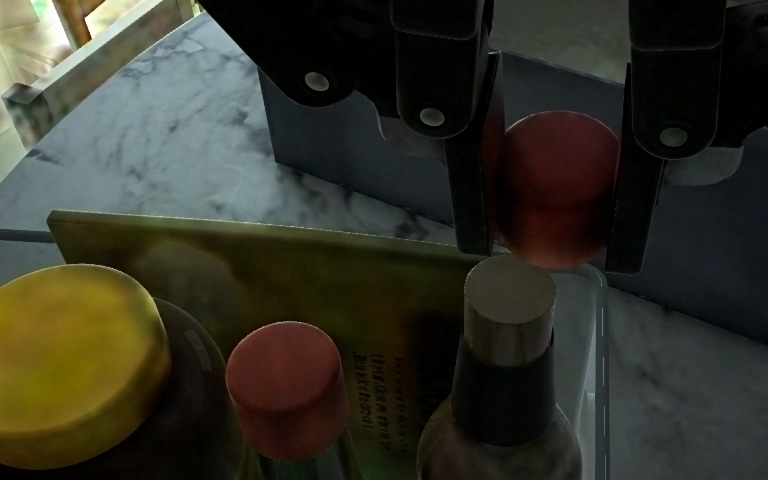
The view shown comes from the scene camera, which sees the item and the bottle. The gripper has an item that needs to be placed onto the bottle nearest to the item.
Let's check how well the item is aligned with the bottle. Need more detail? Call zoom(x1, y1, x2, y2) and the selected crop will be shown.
zoom(350, 110, 710, 470)
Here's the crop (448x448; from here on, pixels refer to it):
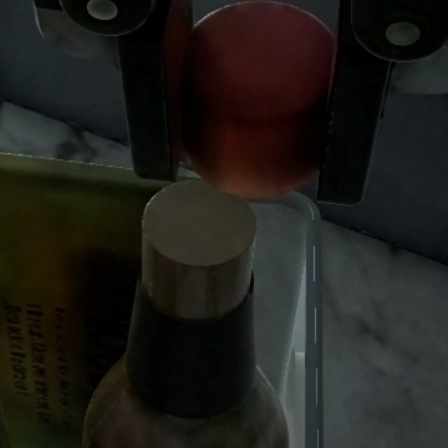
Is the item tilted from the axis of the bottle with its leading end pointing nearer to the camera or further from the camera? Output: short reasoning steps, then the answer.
Leading end at [256, 134]
10 mm back along its center line: [258, 97]
If it were straight, that would be at [260, 90]
The difference has a component of 6.6 px nearer to the camera
At about 4.33 px/mm, that's 6.6 / 4.33 = 1.5 mm
Its top leans asin(1.5 / 10) = 9° that way, so its leading end points further from the camera
Final answer: Further
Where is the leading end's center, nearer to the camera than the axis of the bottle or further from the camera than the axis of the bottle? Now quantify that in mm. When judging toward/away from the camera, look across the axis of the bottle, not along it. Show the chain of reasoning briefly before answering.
Leading end at [256, 134], bottle at [199, 221]
Gap along the axis ≈ 28.2 mm
Pushed straight on, it lands at [245, 242]
Its miss has a component of 17.4 px nearer to the camera
Scale that way ≈ 4.16 px/mm
Offset = 17.4 / 4.16 = 4.2 mm
Final answer: Nearer, 4.2 mm
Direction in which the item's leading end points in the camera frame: [0.11, 0.57, 0.82]
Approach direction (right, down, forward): [0.06, 0.68, 0.73]
